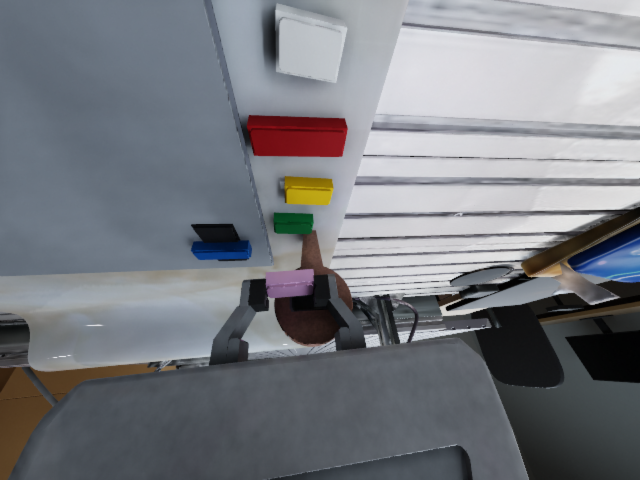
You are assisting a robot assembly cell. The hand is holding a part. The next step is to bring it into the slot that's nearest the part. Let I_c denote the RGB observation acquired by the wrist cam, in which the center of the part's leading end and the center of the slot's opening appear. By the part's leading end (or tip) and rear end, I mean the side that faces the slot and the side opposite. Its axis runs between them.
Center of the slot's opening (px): [314, 300]
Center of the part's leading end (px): [291, 290]
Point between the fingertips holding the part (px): [290, 277]
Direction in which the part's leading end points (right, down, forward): [-0.05, 0.69, 0.72]

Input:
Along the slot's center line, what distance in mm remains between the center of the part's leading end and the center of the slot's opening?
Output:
Can't tell exactly when looking along the axis: about 8 to 25 mm. A look from the side would help.
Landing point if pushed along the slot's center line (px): [291, 294]
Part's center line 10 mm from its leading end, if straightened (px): [290, 285]
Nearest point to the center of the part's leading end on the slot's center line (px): [315, 296]

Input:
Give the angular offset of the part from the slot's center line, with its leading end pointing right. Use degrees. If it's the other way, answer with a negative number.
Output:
2

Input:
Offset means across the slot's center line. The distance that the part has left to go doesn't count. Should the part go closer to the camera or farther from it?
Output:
Closer

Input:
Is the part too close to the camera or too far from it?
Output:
Too far

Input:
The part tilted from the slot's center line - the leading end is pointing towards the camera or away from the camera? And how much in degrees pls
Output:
12° towards

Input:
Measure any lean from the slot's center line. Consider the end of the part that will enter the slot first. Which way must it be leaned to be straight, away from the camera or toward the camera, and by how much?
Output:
Away from the camera, 12°

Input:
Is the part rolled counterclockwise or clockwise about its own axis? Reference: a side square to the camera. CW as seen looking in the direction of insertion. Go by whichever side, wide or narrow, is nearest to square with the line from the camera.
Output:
Clockwise
